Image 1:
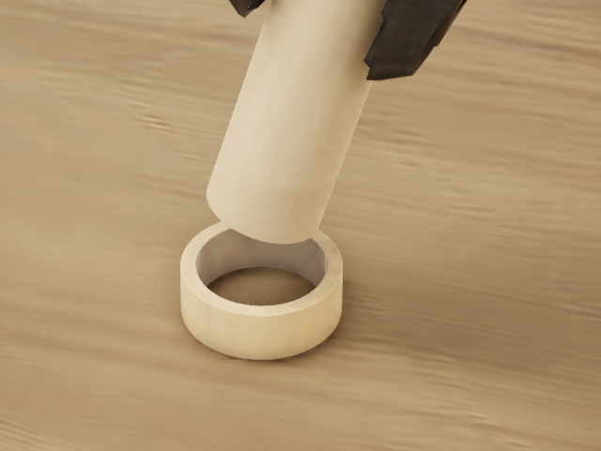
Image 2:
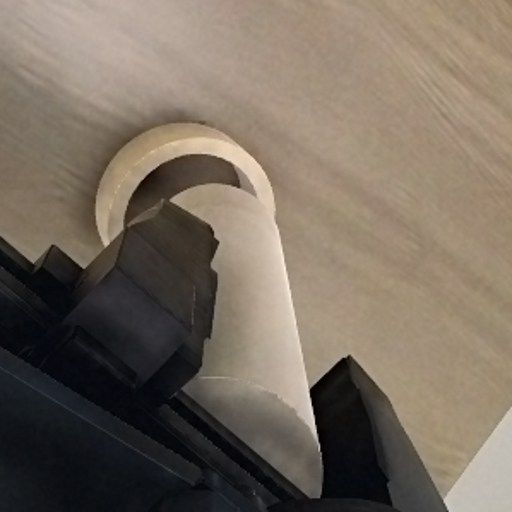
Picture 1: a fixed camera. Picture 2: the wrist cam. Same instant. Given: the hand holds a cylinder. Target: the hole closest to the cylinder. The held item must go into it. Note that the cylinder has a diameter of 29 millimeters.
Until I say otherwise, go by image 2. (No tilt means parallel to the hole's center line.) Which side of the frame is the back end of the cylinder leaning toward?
Left
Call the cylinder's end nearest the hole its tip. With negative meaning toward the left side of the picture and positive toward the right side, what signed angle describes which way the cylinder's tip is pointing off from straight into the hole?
+16.6°
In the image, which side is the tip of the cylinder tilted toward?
Right
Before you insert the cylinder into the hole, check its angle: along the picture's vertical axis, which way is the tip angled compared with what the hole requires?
Down
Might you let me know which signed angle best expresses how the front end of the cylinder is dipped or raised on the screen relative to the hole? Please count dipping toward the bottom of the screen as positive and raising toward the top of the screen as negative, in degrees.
+2.9°
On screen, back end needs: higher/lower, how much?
Lower, 2.9°
